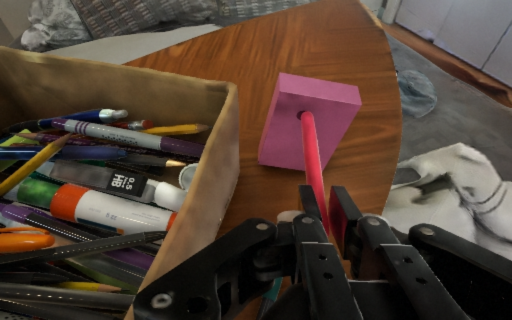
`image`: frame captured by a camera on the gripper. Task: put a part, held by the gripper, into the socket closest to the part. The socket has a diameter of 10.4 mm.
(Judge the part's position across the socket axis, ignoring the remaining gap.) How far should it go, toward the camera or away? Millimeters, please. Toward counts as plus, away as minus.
-10 mm
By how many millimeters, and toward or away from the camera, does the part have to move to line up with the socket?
10 mm away from the camera.
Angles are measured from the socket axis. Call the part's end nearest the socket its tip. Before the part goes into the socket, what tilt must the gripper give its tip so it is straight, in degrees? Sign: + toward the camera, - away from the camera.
+4°
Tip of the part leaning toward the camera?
No
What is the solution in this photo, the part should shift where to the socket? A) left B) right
A
